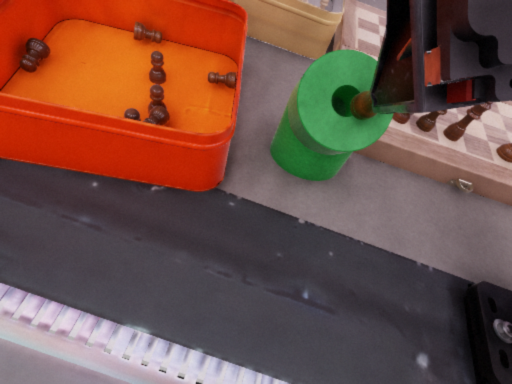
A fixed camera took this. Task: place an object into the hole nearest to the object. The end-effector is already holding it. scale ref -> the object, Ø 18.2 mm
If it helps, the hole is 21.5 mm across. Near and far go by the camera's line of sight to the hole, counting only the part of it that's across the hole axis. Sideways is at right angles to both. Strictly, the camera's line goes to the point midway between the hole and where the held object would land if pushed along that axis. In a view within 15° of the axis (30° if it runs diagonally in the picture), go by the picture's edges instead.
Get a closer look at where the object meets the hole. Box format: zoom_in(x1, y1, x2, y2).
zoom_in(310, 40, 410, 140)
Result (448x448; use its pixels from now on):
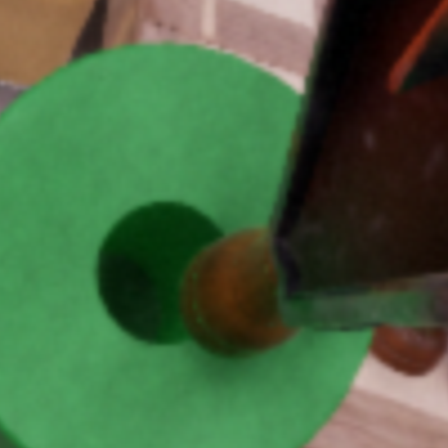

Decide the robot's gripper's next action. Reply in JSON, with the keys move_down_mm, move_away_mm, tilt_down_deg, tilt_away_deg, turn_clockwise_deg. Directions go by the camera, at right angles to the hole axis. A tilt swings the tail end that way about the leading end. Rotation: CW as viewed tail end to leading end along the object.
{"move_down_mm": -8.7, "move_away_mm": -6.9, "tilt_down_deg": 0, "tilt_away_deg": 0, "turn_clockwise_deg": 0}

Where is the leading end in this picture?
(234, 300)

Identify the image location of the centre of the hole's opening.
(165, 273)

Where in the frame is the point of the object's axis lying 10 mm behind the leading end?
(263, 285)

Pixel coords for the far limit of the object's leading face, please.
(286, 271)

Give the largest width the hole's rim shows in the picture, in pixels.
144 px

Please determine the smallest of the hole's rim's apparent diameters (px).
137 px

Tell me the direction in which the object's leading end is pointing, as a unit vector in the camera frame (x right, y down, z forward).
[-0.07, -0.06, 1.00]

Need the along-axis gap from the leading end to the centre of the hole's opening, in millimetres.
1.8 mm

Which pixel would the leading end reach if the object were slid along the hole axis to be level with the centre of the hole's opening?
(230, 302)
